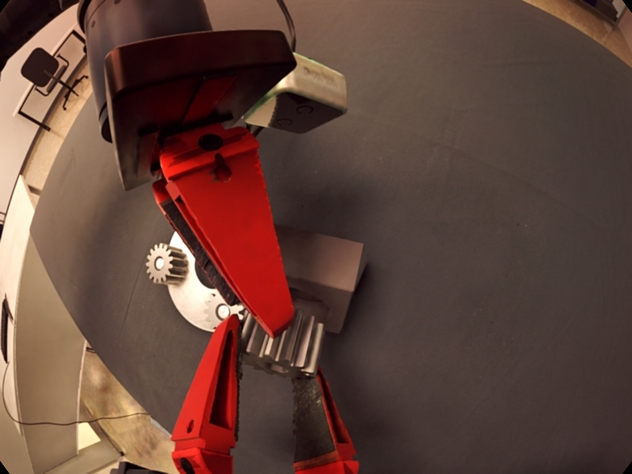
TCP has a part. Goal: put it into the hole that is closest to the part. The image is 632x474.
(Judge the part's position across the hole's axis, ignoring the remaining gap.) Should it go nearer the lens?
No
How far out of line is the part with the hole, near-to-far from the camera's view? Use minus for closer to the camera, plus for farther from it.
-20.3 mm
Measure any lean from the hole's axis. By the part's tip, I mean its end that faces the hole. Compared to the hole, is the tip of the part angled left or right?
Left.
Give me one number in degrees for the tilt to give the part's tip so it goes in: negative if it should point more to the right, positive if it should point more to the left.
-3°
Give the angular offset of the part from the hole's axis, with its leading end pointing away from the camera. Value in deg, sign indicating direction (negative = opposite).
4
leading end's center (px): (285, 322)
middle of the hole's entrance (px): (295, 305)
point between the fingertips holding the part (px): (277, 341)
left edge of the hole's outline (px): (261, 292)
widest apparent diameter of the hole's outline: 72 px
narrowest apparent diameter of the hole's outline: 28 px
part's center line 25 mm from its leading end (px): (272, 366)
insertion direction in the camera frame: [0.26, -0.74, 0.62]
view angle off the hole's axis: 67°
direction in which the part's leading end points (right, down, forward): [0.19, -0.72, 0.66]
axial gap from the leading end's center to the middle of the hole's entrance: 19.6 mm
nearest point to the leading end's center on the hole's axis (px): (285, 333)
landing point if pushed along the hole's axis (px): (296, 290)
